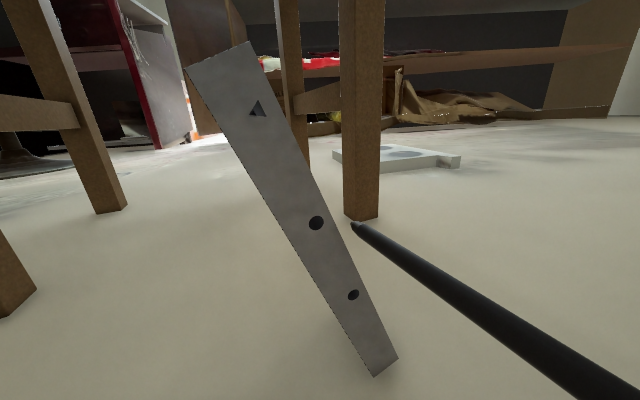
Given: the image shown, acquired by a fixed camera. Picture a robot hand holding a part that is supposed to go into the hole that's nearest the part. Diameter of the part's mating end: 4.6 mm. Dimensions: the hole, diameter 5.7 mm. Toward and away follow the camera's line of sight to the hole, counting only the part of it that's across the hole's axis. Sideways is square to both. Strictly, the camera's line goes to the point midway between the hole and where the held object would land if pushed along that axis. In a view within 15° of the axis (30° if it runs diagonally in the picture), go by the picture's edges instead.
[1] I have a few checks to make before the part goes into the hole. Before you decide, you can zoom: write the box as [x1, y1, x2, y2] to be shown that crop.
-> [290, 170, 430, 310]
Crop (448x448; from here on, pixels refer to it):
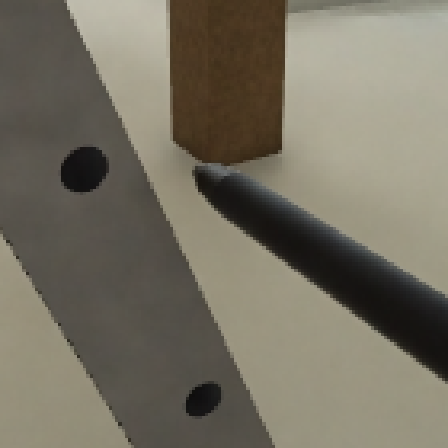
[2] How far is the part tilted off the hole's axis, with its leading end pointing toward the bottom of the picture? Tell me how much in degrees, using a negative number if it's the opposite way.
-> 3
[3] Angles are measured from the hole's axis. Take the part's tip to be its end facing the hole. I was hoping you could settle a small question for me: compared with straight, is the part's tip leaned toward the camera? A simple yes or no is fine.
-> No
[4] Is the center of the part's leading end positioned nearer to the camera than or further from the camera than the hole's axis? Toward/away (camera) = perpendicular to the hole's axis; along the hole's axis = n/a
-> Further
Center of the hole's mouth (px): [84, 170]
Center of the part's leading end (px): [198, 171]
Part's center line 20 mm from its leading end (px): [319, 253]
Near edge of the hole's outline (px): [68, 154]
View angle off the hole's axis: 31°
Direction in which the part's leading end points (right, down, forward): [-0.35, -0.23, 0.91]
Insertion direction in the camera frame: [-0.35, -0.31, 0.89]
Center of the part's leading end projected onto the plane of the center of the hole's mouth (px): [163, 141]
